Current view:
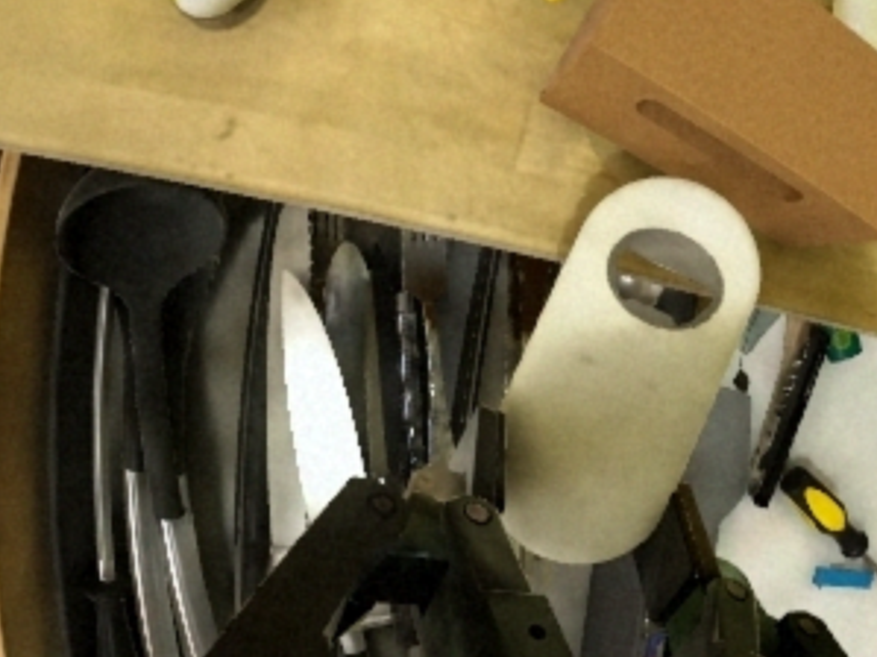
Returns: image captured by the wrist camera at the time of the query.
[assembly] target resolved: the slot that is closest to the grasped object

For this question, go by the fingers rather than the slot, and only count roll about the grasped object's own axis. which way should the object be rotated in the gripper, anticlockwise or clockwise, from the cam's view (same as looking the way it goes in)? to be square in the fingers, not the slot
clockwise
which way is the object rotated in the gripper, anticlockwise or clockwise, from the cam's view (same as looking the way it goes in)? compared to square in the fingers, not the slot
anticlockwise
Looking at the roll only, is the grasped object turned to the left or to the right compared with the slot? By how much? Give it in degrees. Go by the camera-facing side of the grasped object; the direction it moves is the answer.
14° left
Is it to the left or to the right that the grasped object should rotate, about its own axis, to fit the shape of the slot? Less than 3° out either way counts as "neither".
Right
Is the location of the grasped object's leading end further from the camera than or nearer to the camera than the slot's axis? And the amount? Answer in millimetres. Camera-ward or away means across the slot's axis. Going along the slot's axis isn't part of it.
Hard to tell from this view: somewhere between 10.0 mm nearer and 0.0 mm. I'd look again from closer, or from another side.
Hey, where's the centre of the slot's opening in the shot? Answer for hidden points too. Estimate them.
(721, 153)
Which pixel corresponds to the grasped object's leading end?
(705, 187)
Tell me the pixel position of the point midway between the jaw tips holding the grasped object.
(571, 466)
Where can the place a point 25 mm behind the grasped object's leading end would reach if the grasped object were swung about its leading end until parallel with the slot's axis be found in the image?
(666, 271)
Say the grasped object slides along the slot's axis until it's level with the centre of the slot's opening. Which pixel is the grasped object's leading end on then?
(723, 150)
